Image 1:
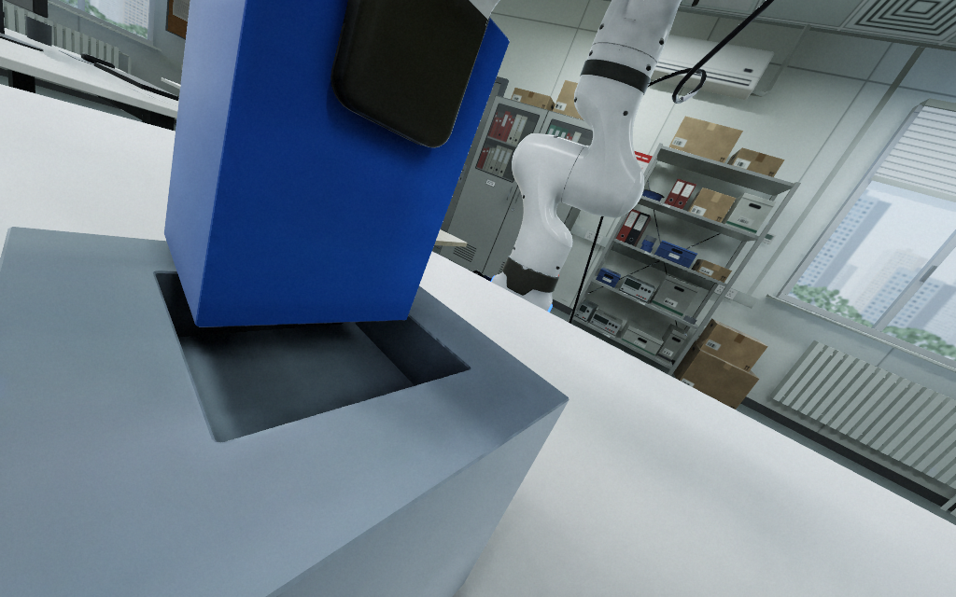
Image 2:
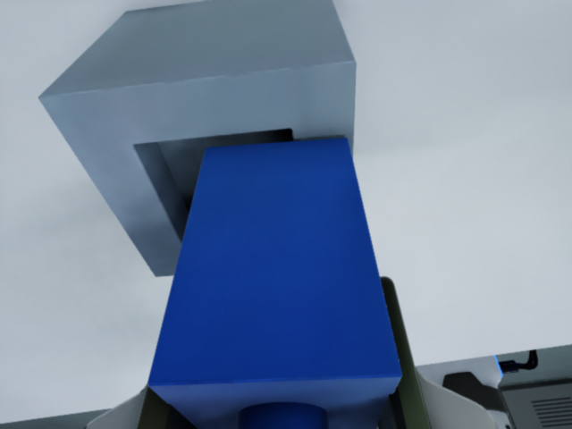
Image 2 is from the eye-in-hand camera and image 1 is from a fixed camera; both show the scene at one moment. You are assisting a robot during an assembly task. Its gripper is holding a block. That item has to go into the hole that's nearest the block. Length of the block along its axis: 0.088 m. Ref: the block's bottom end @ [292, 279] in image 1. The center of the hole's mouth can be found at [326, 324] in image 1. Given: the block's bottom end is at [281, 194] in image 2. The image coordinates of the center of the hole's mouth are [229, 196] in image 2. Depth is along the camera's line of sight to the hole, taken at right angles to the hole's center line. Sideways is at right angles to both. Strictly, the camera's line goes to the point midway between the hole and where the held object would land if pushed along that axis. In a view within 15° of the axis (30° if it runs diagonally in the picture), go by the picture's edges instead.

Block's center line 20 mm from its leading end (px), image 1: [310, 206]
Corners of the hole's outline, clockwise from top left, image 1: [152, 270], [367, 279], [471, 368], [215, 443]
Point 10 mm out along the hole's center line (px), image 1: [336, 285]
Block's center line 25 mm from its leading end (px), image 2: [282, 250]
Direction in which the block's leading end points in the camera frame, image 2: [-0.01, -0.73, 0.68]
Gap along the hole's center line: 1.9 mm
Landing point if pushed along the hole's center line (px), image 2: [281, 190]
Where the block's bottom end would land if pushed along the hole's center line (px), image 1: [291, 286]
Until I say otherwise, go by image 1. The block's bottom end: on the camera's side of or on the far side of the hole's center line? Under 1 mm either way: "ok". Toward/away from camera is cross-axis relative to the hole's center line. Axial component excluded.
Far side
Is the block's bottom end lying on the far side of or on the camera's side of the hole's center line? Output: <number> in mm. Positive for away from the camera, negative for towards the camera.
17.0
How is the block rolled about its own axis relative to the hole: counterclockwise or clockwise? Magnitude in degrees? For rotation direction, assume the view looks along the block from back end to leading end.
2 deg clockwise
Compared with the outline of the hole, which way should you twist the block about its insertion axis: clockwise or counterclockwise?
Twist it counterclockwise.
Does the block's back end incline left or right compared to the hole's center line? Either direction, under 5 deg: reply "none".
none
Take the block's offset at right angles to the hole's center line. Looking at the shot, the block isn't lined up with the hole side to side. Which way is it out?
Left
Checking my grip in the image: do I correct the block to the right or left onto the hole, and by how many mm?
Right, 9.4 mm
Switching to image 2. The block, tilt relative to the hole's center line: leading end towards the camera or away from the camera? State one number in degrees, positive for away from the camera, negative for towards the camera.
-1
